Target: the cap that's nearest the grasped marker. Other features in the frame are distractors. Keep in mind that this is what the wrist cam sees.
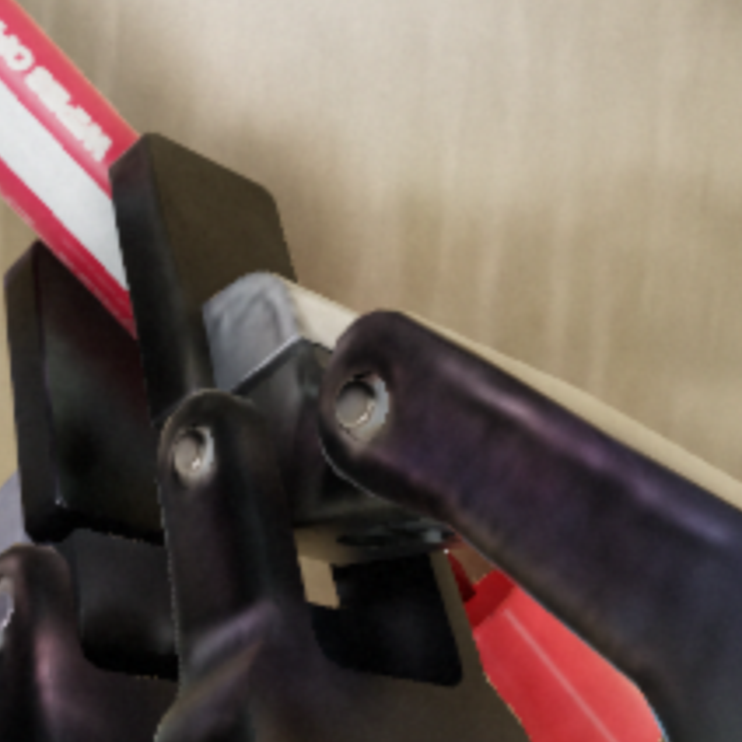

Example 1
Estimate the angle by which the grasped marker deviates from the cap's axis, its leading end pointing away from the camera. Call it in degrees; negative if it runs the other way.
9

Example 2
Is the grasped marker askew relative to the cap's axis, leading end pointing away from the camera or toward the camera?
away

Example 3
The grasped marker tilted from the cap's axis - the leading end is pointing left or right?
right

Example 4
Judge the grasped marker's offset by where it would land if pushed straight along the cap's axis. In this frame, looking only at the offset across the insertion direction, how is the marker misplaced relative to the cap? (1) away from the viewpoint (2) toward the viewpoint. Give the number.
1

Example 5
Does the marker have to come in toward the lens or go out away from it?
in
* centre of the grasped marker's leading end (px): (468, 595)
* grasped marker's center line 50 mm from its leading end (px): (193, 301)
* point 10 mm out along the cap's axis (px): (421, 540)
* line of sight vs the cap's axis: 75 degrees
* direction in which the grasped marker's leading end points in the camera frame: [0.68, 0.73, 0.02]
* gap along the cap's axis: 0.9 mm
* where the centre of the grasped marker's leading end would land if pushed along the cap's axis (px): (472, 601)
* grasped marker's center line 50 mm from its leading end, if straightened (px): (212, 283)
